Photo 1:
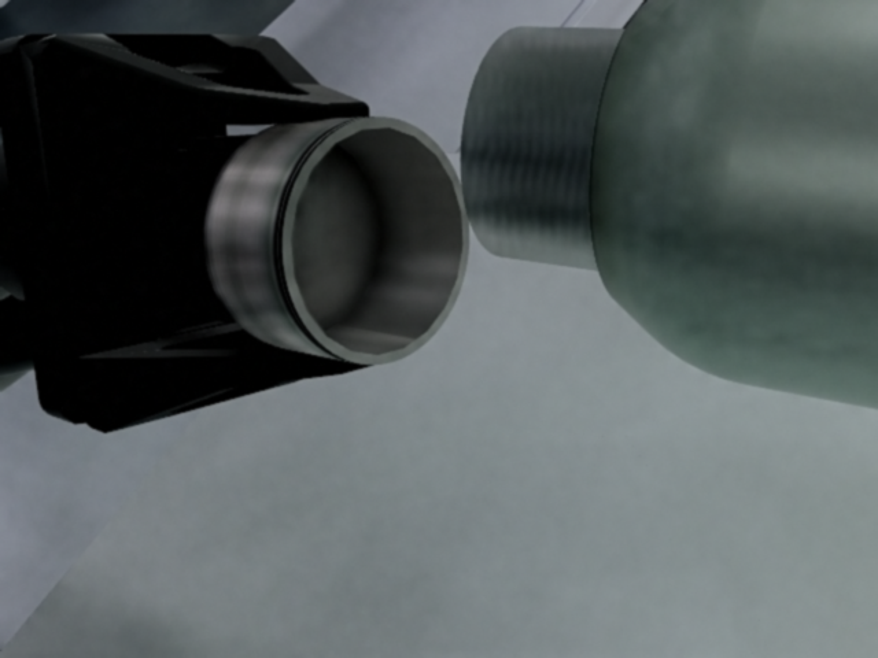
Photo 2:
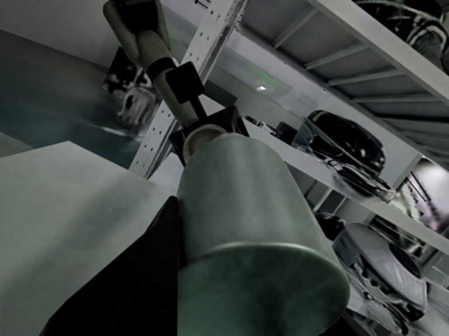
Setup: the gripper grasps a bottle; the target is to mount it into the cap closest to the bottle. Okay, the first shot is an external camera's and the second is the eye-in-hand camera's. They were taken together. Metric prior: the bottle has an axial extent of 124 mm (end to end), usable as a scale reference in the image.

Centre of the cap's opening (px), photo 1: (383, 242)
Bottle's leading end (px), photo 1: (517, 144)
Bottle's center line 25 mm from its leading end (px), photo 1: (646, 155)
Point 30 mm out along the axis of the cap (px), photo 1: (489, 251)
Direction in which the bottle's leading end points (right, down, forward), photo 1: [-0.85, -0.16, 0.49]
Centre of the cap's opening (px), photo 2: (208, 152)
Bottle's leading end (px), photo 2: (230, 156)
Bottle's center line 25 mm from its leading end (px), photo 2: (232, 171)
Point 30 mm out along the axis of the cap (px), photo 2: (207, 159)
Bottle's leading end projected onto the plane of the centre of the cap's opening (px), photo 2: (229, 149)
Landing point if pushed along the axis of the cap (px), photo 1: (397, 146)

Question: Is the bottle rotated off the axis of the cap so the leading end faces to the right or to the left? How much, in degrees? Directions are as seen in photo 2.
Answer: 1° left

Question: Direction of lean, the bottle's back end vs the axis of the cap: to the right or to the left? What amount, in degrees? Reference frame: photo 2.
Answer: 1° right

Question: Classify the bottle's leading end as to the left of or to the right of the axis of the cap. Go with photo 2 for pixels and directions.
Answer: Right

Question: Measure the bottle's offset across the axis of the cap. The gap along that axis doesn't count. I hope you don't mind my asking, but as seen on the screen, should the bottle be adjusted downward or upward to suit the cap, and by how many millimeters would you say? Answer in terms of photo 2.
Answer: Downward, 3.0 mm

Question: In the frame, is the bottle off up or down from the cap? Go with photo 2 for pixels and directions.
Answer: up

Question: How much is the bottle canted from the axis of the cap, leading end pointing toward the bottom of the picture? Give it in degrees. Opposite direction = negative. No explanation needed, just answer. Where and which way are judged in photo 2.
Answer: -15
